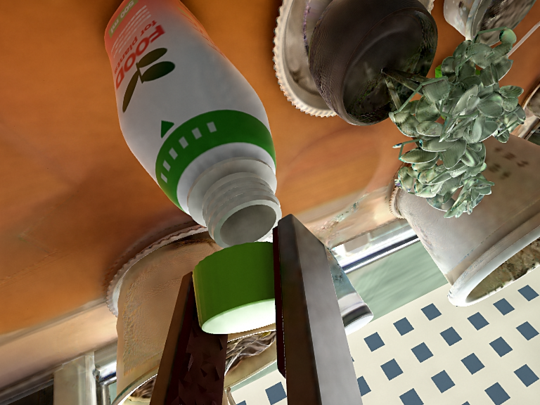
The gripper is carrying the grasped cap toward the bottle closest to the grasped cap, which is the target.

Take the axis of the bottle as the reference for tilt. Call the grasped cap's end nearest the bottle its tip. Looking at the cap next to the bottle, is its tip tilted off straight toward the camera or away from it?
Its tip is tilted off toward the camera.

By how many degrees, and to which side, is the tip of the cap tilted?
10.7° to the right

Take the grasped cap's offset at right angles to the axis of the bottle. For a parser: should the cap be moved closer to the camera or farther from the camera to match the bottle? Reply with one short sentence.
It should be moved closer to the camera.

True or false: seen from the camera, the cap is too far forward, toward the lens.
False

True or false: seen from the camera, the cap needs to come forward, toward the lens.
True

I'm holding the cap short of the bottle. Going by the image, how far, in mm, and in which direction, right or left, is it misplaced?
7.1 mm, left

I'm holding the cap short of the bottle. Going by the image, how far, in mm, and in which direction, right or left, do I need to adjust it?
7.1 mm, right

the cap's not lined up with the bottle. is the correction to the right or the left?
to the right
